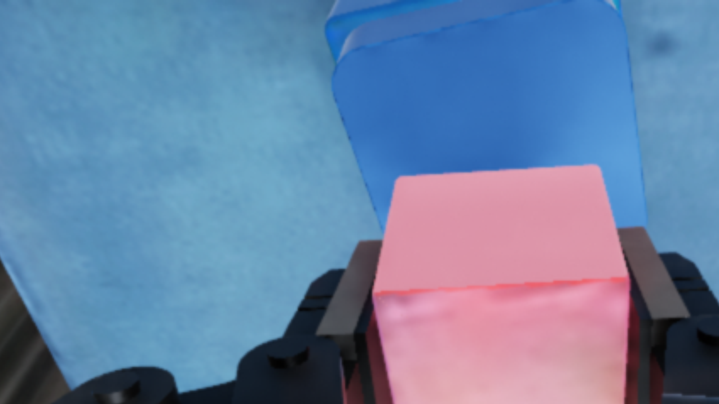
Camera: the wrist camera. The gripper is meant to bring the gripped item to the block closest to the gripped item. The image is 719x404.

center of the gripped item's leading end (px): [503, 255]
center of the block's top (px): [500, 161]
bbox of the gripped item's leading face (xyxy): [395, 162, 600, 334]
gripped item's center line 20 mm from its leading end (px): [505, 320]
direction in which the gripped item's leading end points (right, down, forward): [-0.03, -0.59, 0.81]
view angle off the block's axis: 26°
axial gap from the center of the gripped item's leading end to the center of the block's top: 32.2 mm
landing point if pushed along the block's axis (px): [497, 175]
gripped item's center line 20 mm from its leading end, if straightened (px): [508, 320]
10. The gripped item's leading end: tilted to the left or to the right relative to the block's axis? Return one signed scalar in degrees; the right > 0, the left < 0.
1
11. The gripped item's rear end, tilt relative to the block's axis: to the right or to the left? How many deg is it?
1° left
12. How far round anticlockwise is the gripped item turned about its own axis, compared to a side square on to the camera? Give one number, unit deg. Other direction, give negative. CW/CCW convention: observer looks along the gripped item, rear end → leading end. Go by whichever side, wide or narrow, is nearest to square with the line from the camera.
2
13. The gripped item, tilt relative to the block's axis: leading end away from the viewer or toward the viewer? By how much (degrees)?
0°
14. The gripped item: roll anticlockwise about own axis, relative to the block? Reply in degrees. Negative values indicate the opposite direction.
-9
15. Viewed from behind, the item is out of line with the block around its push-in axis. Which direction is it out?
Clockwise
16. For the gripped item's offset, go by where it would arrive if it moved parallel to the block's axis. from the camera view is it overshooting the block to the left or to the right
to the left
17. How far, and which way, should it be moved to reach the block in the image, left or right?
1.0 mm right
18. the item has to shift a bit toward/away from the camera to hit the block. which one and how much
toward, 3.3 mm
